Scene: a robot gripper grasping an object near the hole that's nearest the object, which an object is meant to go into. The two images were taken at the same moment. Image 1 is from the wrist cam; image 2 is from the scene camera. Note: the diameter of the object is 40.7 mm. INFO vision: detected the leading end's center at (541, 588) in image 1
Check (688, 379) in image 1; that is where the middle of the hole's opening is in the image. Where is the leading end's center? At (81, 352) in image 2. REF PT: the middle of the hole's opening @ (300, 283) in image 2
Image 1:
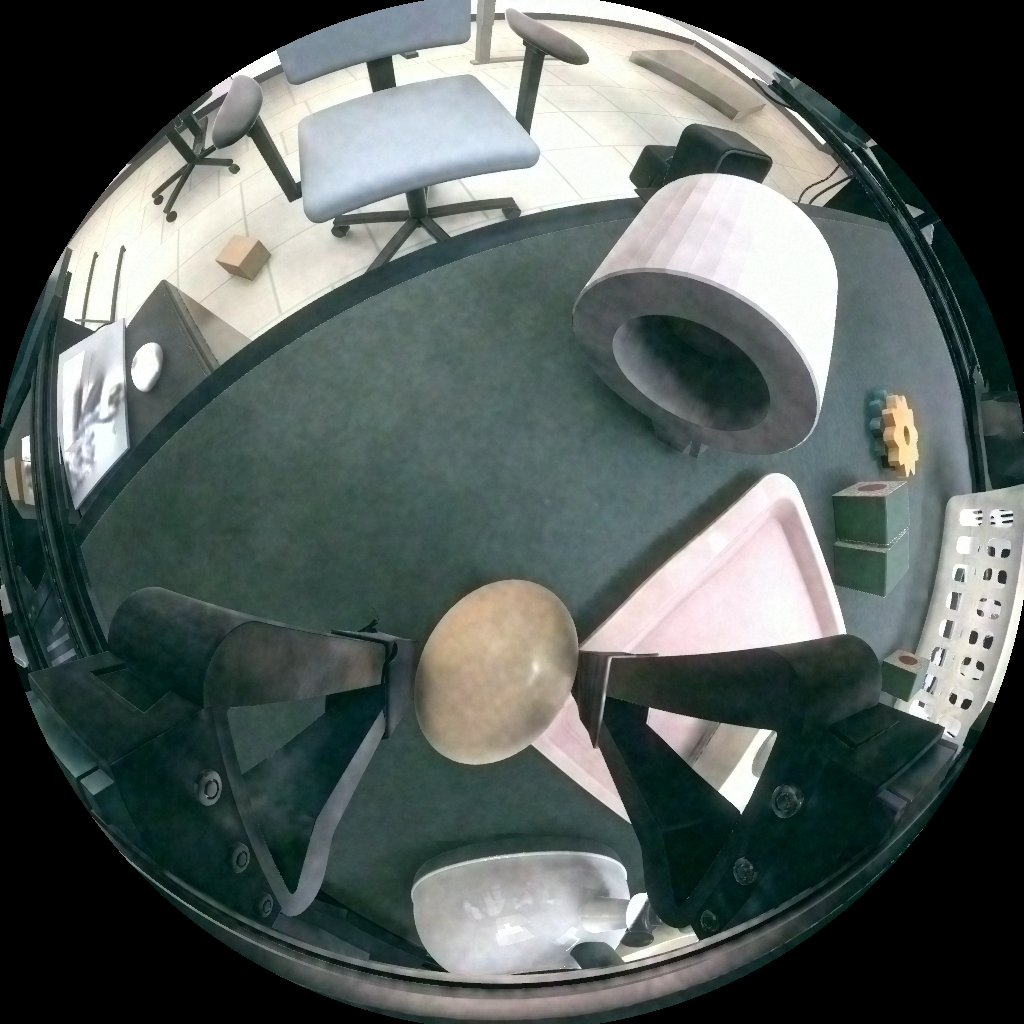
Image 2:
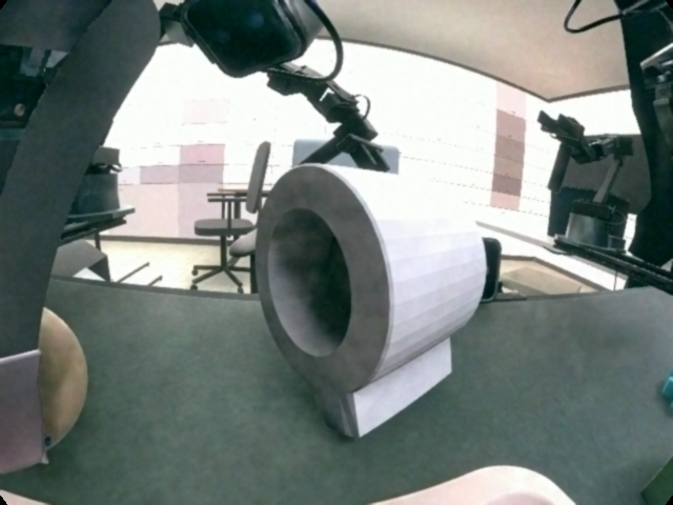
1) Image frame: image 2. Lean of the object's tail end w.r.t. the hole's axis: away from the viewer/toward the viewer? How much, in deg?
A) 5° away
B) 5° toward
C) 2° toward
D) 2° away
C

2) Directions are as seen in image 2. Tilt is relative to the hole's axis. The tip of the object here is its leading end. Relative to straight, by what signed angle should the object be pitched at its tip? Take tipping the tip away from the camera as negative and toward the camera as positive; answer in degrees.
+2°
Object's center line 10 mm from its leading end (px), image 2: (50, 363)
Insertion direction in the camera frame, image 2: [0.77, -0.09, 0.62]
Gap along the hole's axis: 63.2 mm
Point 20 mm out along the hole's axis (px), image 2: (234, 295)
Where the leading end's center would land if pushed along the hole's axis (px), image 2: (292, 312)
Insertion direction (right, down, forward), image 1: [0.51, -0.86, 0.01]
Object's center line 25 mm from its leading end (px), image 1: (499, 665)
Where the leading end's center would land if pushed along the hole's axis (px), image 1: (657, 382)

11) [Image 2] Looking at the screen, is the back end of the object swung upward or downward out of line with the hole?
downward
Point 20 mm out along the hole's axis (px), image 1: (657, 443)

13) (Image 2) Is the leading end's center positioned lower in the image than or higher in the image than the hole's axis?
Lower

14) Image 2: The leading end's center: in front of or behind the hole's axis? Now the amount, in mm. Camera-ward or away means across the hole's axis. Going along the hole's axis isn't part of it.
8.4 mm behind
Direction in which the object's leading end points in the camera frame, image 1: [0.43, -0.90, -0.12]

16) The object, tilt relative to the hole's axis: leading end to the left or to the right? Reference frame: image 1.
Left

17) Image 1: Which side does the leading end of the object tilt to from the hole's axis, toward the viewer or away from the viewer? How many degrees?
9° toward

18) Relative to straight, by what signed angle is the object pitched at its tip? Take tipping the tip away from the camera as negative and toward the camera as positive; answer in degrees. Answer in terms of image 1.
+9°
